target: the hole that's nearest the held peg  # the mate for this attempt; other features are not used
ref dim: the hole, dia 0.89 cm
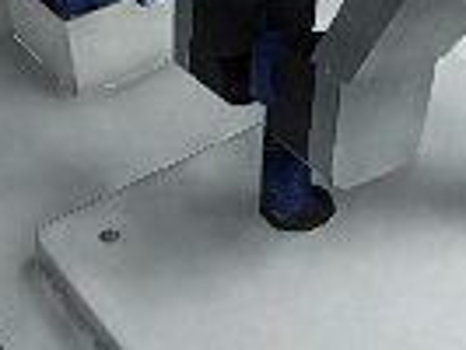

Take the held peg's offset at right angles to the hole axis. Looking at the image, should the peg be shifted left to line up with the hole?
No
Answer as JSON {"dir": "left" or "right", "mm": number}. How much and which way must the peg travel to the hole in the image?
{"dir": "right", "mm": 2.2}
